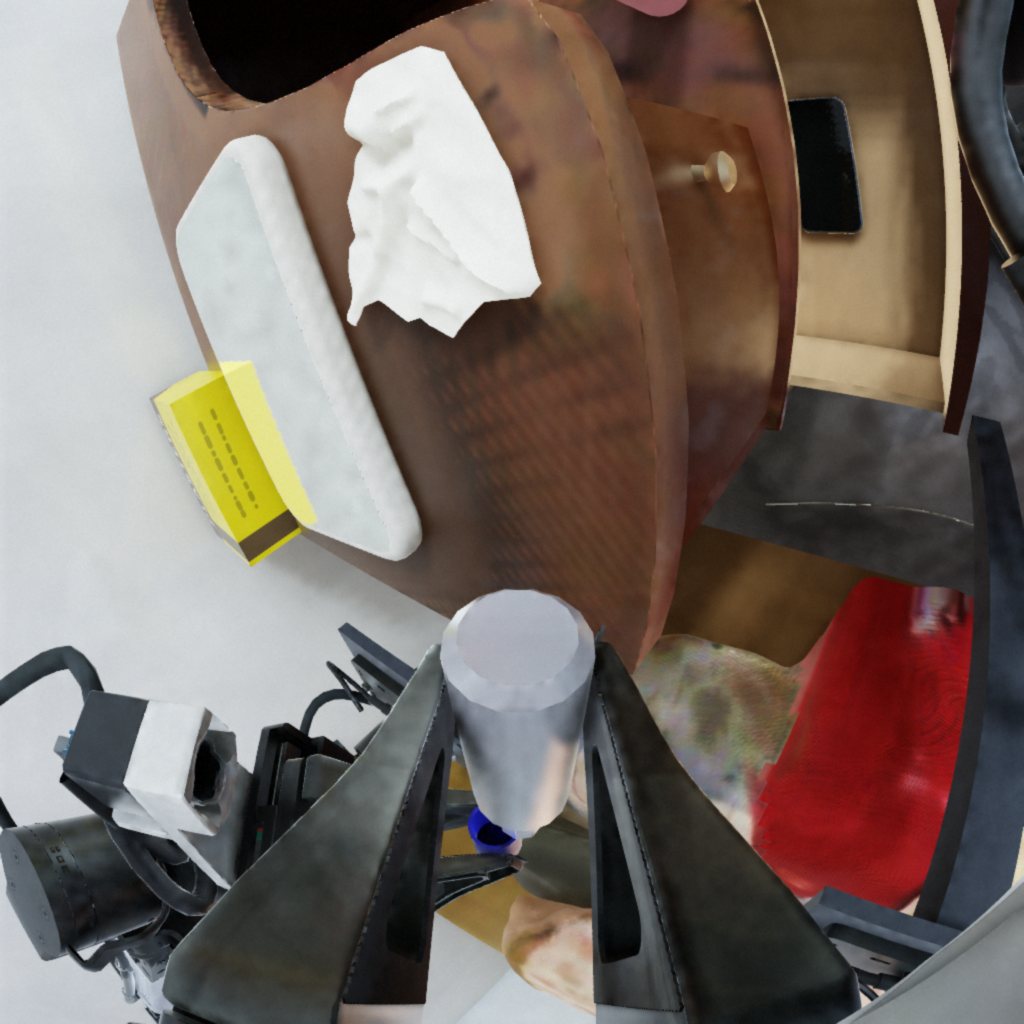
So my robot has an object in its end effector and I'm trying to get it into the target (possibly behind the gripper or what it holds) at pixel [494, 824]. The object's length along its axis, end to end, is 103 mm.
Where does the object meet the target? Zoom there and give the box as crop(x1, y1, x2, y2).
crop(420, 740, 580, 900)
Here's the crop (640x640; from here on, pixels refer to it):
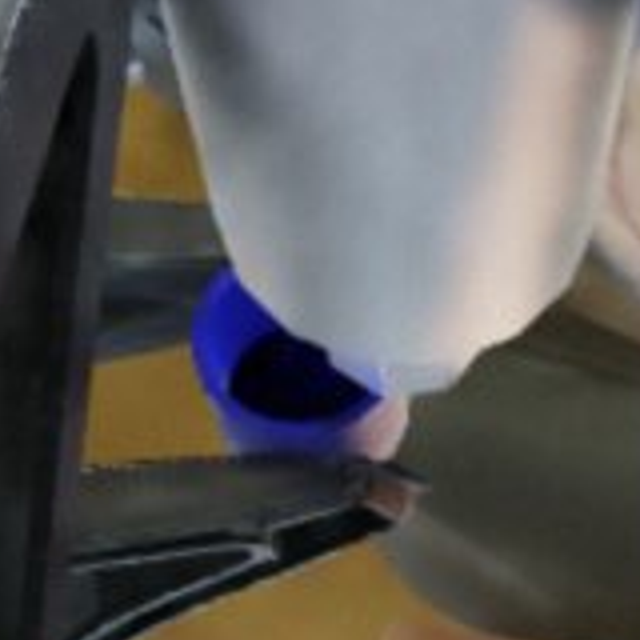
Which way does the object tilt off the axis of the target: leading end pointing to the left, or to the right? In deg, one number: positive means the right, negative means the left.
0
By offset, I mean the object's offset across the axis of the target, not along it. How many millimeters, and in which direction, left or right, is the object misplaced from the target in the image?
8.7 mm, right
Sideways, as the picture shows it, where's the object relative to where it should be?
Too far right
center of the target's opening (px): [298, 339]
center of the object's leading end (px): [403, 322]
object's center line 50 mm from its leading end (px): [396, 91]
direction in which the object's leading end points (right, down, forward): [0.02, 0.77, 0.63]
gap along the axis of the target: 5.4 mm
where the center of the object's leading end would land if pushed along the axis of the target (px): [404, 340]
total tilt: 0°
